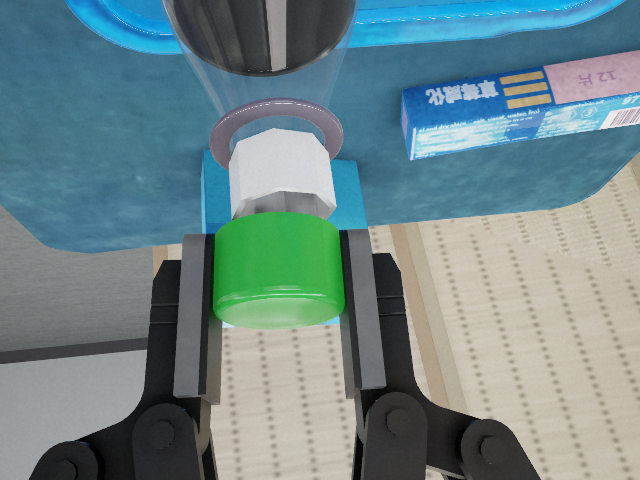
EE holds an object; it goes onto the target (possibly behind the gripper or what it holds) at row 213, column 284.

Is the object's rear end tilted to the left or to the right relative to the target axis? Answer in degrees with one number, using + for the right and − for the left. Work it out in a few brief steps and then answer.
Leading end at (277, 239)
10 mm back along its center line: (278, 278)
If it were straight, that would be at (281, 277)
The difference has a component of 2.5 px to the left
At about 4.2 px/mm, that's 2.5 / 4.2 = 0.6 mm
Its rear end leans asin(0.6 / 10) = 3° that way, so its leading end points to the right
Answer: -3
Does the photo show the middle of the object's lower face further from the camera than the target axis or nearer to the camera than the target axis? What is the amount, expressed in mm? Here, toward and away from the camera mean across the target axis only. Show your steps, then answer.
Leading end at (277, 239), target at (284, 213)
Gap along the axis ≈ 4.3 mm
Pushed straight on, it lands at (276, 224)
Its miss has a component of 9.8 px further from the camera
Scale that way ≈ 1.87 px/mm
Offset = 9.8 / 1.87 = 5.2 mm
Answer: 5.2 mm further
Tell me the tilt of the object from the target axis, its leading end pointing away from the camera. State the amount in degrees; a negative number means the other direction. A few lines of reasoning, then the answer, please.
If it were straight, the object would be seen about 65° from end-on
It's seen about 66° from end-on
Its rear end leans 66 - 65 = 1° further from the camera, so its leading end points nearer to the camera
Answer: -1
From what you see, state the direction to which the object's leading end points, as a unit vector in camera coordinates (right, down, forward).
[-0.06, -0.91, 0.40]
